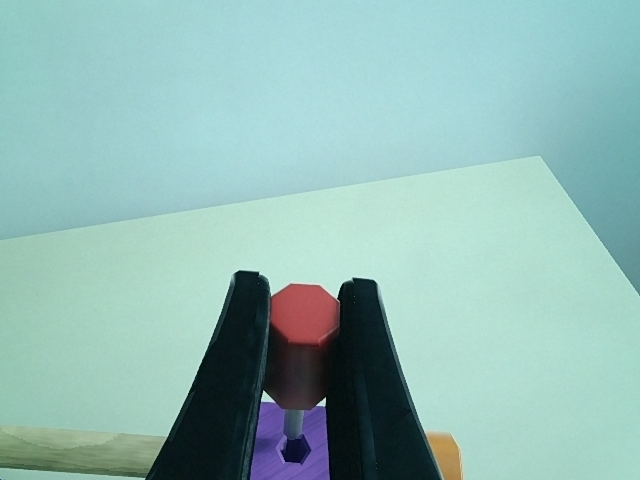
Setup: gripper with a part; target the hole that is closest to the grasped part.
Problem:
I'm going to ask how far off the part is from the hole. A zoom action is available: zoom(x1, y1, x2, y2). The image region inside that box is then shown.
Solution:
zoom(230, 330, 360, 460)
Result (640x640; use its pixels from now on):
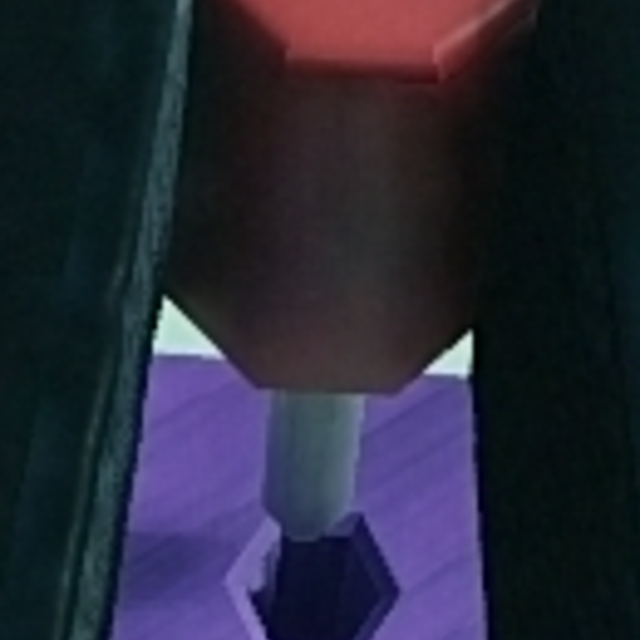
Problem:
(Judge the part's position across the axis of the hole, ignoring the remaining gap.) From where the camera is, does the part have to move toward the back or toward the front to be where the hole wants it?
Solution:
front
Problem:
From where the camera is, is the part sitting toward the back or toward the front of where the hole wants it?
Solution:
back
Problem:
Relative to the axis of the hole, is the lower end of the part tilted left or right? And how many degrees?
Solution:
right, 1 deg
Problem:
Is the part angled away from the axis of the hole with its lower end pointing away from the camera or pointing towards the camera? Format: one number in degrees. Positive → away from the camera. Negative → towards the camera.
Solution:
-4
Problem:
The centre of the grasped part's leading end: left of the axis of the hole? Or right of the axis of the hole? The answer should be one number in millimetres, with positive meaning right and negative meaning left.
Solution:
-0.8
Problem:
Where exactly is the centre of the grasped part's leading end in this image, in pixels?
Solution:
(303, 521)
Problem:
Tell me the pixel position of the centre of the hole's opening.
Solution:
(312, 585)
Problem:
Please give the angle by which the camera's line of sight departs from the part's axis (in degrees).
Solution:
25 deg
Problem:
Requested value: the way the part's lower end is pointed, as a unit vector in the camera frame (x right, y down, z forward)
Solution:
[-0.08, 0.67, 0.73]
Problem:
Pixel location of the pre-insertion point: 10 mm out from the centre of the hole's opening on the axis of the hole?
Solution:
(325, 502)
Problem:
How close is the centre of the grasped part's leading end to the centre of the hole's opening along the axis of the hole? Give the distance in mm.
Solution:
3.1 mm
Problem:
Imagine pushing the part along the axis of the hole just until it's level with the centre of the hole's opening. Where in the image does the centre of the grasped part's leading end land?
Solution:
(300, 546)
